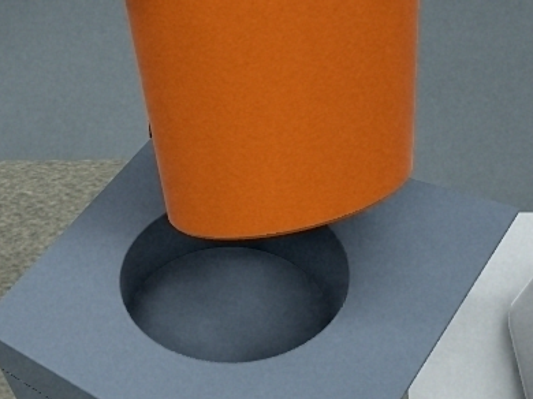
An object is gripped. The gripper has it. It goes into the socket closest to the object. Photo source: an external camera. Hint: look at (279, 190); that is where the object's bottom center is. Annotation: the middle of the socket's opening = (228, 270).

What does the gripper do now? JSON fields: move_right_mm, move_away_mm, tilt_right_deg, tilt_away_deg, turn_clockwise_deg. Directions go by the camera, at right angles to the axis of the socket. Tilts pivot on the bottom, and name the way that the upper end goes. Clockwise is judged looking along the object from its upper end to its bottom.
{"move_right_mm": -8.8, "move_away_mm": -8.7, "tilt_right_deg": 13, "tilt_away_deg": -22, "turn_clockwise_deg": 0}
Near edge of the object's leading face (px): (265, 238)
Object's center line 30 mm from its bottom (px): (266, 37)
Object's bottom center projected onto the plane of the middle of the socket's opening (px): (270, 245)
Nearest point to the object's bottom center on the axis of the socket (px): (233, 219)
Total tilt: 25°
